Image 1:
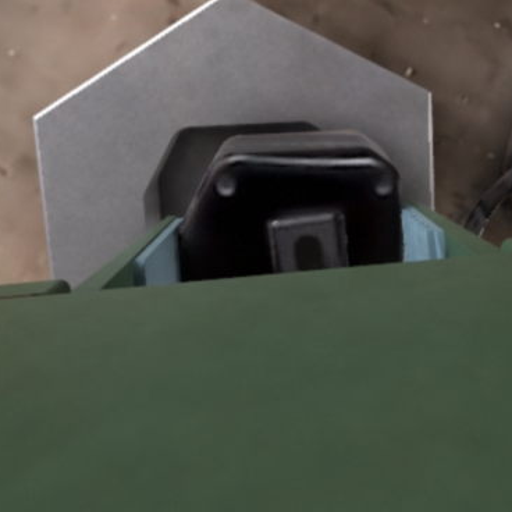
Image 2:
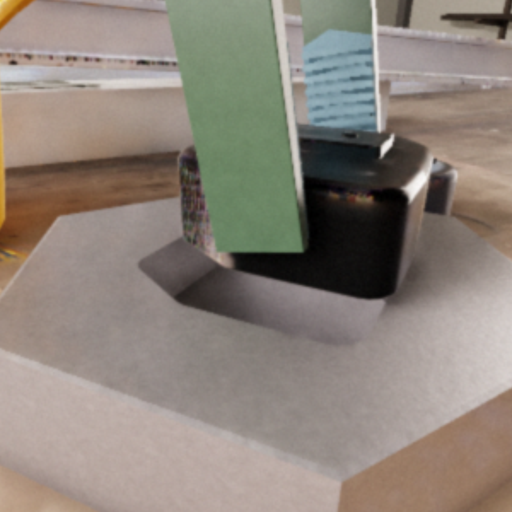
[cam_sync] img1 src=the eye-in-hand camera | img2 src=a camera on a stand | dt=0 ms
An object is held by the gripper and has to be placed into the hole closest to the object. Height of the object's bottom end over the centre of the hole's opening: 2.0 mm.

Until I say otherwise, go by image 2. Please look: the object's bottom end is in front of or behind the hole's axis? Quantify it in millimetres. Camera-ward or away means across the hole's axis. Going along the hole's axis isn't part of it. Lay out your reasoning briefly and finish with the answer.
Image 2: leading end at [305, 237], hole at [275, 261]
Image 1: leading end at [291, 221], hole at [243, 215]
Let g be the gap along the axis, d the offset away from image 2's camera, and s the offset to the right in image 2
s ≈ 8.9 mm
In image 2 it looks 8.1 mm out along the axis: 0.92 g + 0.4 d - 0.01 s = 8.1
In image 1 it looks 18.3 mm across the axis (right is positive): 0.83 d + 0.56 s = 18.3
Solving: g = 1.9 mm, d = 16.0 mm
Answer: Behind, 16.0 mm
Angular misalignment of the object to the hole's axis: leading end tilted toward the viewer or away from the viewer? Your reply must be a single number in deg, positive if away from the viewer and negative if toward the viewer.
0
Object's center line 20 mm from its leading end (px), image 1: [292, 246]
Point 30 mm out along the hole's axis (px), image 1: [235, 255]
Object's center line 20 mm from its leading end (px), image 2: [310, 176]
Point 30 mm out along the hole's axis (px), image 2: [281, 161]
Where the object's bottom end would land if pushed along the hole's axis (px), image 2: [305, 243]
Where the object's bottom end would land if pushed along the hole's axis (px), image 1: [291, 219]
